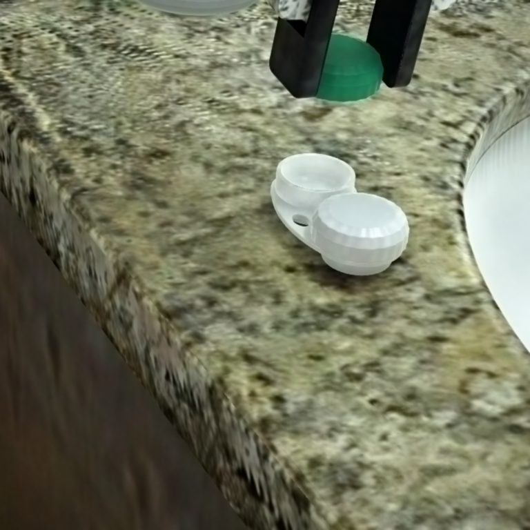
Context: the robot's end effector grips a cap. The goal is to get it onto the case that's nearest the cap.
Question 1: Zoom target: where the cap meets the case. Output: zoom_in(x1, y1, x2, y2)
zoom_in(210, 0, 480, 270)
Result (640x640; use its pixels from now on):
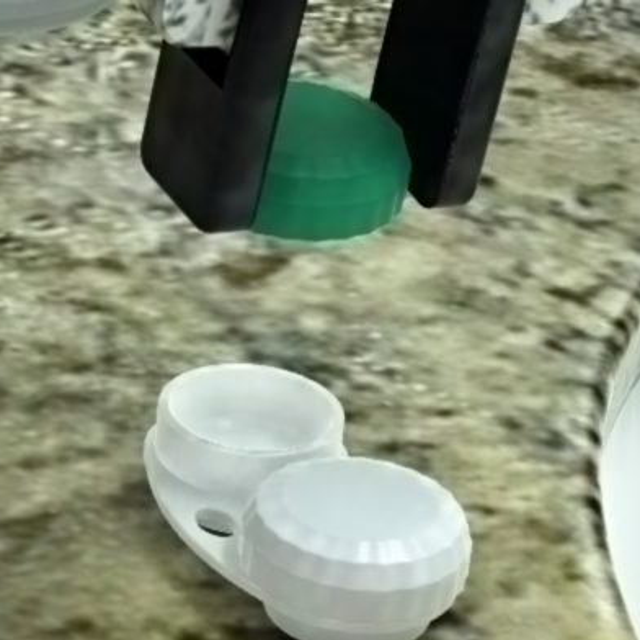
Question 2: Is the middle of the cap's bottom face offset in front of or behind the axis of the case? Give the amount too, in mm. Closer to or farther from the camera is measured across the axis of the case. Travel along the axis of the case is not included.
in front, 4.2 mm
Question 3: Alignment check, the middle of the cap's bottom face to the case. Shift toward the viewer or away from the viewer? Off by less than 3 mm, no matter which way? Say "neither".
away
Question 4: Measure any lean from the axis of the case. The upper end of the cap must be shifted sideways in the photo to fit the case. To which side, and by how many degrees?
Left, 2.0°
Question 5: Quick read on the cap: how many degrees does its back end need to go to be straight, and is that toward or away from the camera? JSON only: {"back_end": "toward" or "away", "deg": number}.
{"back_end": "away", "deg": 2.7}
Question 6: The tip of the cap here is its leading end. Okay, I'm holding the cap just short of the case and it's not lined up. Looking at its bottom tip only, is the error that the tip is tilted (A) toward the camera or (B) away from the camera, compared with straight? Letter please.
B
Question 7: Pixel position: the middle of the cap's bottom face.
(290, 184)
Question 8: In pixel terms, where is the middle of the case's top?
(251, 407)
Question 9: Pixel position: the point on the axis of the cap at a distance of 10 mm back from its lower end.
(300, 119)
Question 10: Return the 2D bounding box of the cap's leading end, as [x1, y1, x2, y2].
[175, 128, 405, 243]
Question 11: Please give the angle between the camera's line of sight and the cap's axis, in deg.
61.8 degrees
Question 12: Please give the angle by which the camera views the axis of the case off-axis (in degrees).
61.1 degrees
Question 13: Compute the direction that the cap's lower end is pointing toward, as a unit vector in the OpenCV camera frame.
[-0.11, 0.81, 0.57]
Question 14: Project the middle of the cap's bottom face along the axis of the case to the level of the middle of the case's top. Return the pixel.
(263, 423)
